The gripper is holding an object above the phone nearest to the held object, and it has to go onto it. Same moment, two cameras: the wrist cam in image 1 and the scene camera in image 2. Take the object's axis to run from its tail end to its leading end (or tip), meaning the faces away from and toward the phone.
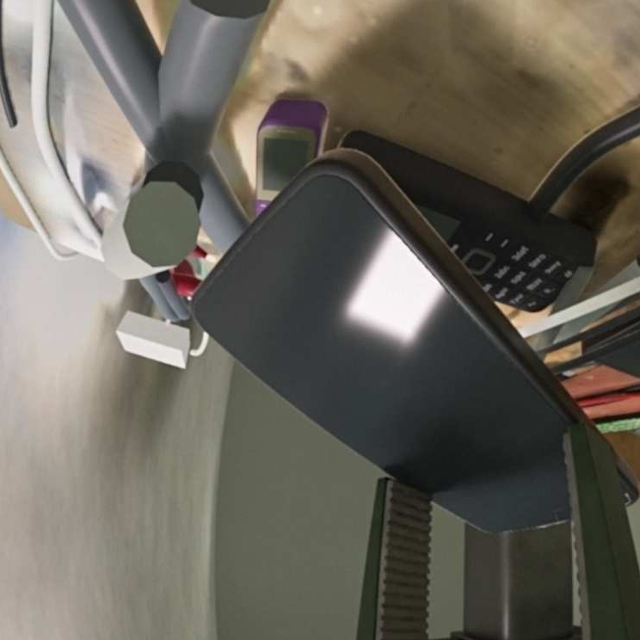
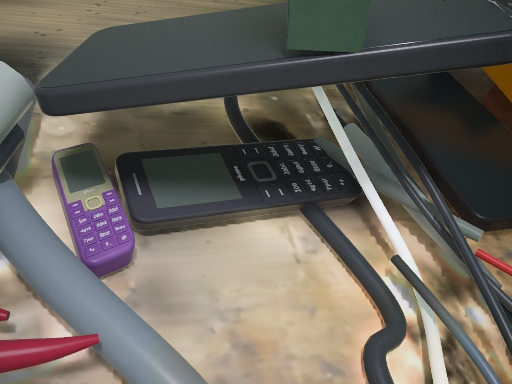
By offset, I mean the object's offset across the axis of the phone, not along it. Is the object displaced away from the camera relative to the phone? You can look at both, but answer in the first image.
Yes
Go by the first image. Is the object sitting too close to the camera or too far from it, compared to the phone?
Too far
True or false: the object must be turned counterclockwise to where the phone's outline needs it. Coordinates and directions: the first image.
True
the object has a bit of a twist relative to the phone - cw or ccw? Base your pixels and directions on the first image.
cw
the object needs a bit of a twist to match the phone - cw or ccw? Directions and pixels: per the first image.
ccw
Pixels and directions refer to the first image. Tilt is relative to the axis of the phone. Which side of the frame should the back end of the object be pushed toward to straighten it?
Right
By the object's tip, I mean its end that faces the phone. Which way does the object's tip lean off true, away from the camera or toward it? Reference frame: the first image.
Away
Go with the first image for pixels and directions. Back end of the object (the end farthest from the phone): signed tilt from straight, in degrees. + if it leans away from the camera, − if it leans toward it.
-19°
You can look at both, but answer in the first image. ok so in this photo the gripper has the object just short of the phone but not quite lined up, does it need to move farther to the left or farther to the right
farther to the left
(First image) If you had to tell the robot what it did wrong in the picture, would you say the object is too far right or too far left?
I'd say it's too far right.
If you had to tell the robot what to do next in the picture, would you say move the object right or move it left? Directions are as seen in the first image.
I'd say move it left.
